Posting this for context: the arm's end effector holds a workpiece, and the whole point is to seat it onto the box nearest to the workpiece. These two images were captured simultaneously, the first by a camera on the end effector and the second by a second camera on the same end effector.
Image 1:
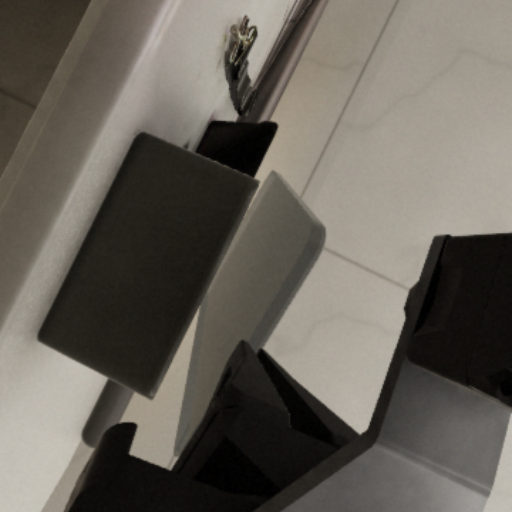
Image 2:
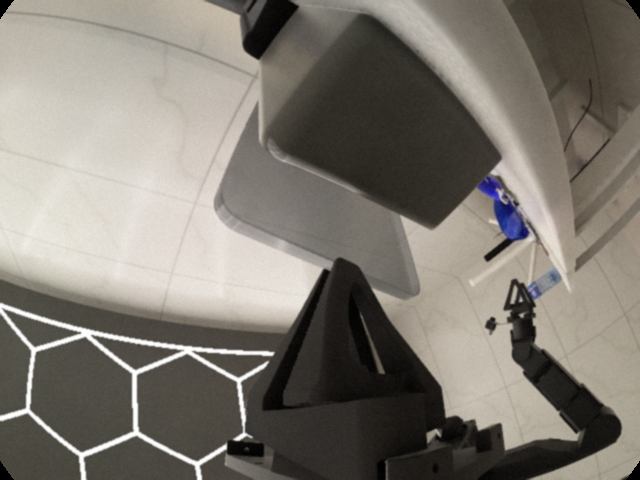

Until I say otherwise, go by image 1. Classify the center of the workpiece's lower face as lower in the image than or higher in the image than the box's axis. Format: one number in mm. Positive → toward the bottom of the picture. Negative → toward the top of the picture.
0.7

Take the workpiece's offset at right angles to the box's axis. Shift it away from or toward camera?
Away

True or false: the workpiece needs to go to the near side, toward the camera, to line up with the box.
False

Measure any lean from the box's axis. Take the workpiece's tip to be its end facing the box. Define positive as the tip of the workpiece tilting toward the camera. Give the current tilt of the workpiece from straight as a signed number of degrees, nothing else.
5

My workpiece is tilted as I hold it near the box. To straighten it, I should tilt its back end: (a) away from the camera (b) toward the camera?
b

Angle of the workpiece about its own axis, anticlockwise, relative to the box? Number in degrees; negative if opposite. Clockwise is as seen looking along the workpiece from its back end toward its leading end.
9

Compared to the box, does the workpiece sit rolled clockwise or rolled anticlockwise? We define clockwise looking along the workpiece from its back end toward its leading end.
Anticlockwise
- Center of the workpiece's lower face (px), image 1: (237, 269)
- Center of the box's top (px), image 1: (214, 257)
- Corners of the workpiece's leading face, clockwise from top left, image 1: (271, 168), (318, 226), (169, 470), (203, 288)
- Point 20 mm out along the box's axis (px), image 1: (236, 268)
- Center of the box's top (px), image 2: (334, 122)
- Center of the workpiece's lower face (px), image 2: (333, 158)
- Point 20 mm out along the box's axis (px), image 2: (320, 140)
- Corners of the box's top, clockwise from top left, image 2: (258, 57), (359, 113), (439, 235), (258, 152)
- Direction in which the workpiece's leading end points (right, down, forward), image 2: [0.60, -0.53, -0.60]
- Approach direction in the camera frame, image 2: [0.56, -0.60, -0.57]
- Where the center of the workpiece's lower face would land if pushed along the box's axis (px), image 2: (347, 141)
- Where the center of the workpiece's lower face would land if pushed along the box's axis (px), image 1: (215, 259)
